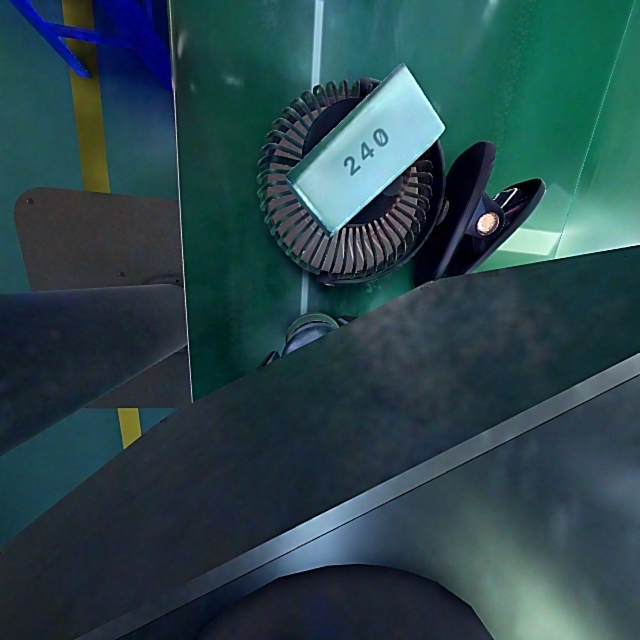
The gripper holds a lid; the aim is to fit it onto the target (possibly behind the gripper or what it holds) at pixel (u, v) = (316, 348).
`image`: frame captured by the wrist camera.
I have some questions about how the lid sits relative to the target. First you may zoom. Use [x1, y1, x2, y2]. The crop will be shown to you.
[250, 320, 360, 430]
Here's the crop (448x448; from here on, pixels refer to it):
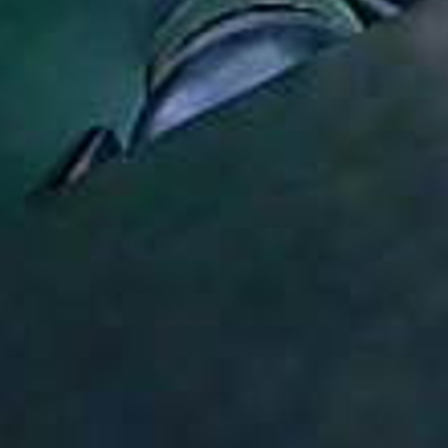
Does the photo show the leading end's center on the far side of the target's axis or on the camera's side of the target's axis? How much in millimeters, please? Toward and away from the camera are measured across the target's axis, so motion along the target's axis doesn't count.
far side, 1.3 mm
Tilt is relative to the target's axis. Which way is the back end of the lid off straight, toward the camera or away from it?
Toward the camera, by 5°.
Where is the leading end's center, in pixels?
(279, 150)
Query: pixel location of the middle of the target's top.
(269, 116)
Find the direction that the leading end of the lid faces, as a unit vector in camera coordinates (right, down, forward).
[-0.06, -0.13, 0.99]
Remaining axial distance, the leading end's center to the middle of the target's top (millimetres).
Hard to tell at this size: roughly 10 to 30 mm. A closer look would help.
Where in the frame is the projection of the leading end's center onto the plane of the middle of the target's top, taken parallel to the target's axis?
(272, 120)
